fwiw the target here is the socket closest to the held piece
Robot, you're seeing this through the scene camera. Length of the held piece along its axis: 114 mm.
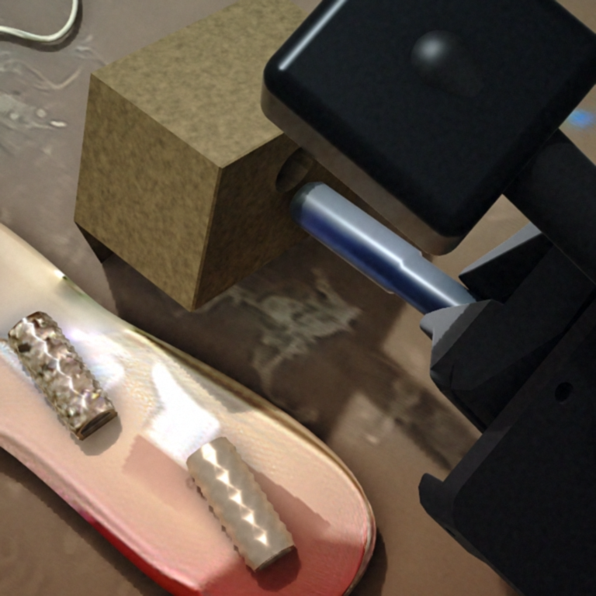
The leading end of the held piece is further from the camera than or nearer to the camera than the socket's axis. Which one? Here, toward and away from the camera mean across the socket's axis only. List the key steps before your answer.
Leading end at (302, 197), socket at (295, 168)
Gap along the axis ≈ 2.6 mm
Pushed straight in, it lands at (294, 192)
Its miss has a component of 13.1 px further from the camera
Scale that way ≈ 1.62 px/mm
Offset = 13.1 / 1.62 = 8.1 mm
Final answer: Further
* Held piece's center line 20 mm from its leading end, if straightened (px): (361, 240)
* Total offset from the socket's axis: 9.5 mm
